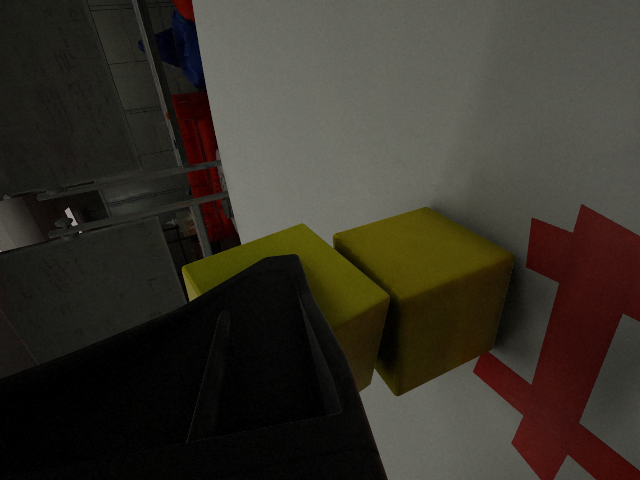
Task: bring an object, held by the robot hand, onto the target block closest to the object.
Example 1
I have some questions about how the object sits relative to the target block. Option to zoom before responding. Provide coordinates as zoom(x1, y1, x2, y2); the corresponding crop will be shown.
zoom(210, 130, 530, 450)
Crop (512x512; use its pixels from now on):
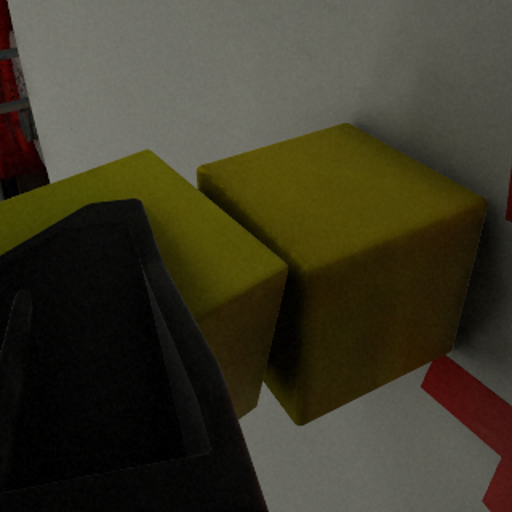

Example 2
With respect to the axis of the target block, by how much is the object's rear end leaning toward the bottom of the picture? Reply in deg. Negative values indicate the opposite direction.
6.8

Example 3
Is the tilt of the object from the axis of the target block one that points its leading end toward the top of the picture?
yes

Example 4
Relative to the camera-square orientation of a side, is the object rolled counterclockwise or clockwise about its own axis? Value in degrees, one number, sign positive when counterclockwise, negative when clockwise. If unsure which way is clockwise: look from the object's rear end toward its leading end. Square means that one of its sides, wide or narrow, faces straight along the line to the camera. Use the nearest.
35.1

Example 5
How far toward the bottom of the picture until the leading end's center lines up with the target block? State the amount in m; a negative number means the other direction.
0.007

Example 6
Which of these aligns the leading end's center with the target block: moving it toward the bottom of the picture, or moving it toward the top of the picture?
down

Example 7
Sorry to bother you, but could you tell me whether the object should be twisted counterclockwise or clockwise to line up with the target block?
Counterclockwise

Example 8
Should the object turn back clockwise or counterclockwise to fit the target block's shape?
counterclockwise

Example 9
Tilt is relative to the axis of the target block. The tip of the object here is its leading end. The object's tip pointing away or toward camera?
away

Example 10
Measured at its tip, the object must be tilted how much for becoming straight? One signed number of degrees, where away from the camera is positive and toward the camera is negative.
-9.9°

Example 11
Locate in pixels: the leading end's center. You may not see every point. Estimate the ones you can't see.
[203, 275]

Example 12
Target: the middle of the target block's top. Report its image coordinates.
[242, 291]

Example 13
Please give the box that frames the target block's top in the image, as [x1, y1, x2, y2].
[193, 164, 305, 431]

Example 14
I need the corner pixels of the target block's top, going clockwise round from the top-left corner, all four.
[193, 164], [305, 271], [297, 431], [202, 303]

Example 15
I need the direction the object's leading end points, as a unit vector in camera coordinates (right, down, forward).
[0.80, -0.32, 0.50]

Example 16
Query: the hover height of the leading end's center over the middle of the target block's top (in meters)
0.008

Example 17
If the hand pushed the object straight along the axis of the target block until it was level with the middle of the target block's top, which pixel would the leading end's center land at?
[233, 264]

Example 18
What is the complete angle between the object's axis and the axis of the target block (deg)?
12.0
